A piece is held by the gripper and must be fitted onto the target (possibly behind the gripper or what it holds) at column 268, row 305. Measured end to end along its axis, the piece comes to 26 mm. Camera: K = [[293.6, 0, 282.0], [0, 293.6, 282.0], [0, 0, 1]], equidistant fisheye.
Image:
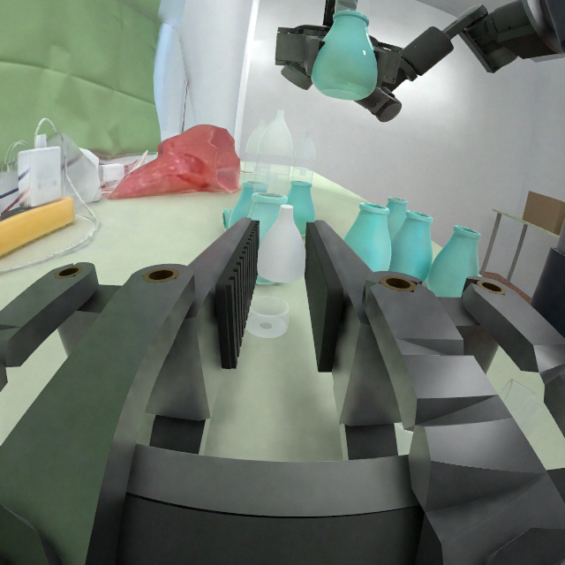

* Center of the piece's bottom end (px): (280, 269)
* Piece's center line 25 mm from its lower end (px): (286, 209)
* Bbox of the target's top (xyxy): [246, 295, 289, 316]
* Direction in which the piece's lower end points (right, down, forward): [-0.09, 0.84, 0.53]
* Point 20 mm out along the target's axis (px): (272, 263)
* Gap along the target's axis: 21 mm
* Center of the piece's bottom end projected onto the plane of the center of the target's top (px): (275, 314)
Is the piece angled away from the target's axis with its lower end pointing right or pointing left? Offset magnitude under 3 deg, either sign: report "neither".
neither
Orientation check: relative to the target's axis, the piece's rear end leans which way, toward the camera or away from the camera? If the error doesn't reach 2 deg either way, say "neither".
Toward
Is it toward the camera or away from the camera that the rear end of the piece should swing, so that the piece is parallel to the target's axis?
Away
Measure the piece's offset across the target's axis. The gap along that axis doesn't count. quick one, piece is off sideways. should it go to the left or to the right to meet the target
to the left
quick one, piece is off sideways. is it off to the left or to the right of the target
to the right
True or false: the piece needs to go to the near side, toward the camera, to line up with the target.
False
